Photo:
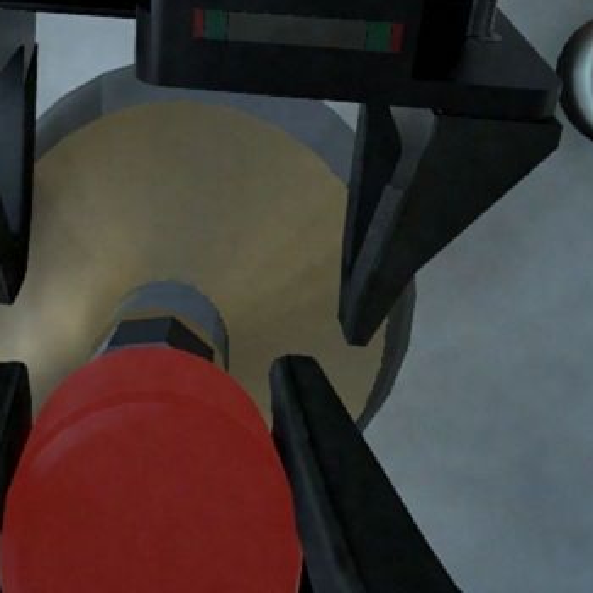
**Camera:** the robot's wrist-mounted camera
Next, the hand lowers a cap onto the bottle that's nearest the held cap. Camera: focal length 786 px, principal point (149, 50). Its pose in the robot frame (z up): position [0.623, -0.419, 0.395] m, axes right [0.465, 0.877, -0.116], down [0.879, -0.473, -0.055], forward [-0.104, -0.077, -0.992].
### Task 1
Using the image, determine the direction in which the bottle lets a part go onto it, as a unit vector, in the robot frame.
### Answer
[0.00, 0.00, -1.00]
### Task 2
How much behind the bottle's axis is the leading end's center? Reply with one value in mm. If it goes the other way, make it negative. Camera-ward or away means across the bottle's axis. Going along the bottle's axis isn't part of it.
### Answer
-9.3
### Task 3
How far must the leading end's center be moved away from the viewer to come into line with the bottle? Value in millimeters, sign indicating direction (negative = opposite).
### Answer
+9.3
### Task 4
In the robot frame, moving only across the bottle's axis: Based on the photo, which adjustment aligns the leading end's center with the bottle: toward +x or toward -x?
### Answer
+x
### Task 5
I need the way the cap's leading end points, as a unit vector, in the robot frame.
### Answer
[-0.03, -0.11, -0.99]
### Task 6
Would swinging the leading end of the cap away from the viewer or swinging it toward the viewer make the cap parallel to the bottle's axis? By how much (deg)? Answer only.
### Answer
3 degrees toward
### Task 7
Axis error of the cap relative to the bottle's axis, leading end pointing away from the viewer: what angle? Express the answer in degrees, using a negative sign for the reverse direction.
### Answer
+3
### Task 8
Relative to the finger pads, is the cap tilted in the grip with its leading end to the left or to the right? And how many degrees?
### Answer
0 degrees
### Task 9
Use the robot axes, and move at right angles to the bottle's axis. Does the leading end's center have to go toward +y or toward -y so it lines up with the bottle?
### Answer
-y
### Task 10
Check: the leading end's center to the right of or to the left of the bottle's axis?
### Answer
Right
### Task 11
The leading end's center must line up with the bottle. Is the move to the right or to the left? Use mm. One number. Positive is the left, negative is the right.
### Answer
+2.9
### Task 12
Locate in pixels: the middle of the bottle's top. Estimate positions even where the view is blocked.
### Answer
(144, 416)
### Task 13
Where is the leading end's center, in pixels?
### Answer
(150, 470)
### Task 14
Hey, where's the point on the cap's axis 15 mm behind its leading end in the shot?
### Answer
(149, 533)
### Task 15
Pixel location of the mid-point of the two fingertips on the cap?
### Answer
(150, 387)
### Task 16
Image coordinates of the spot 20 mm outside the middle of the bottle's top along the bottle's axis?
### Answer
(127, 471)
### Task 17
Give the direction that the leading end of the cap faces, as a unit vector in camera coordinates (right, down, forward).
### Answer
[0.00, 0.08, 1.00]
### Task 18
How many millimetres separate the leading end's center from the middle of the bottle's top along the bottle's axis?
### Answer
36.8 mm
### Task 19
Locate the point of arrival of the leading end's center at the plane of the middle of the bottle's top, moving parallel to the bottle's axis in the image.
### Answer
(174, 369)
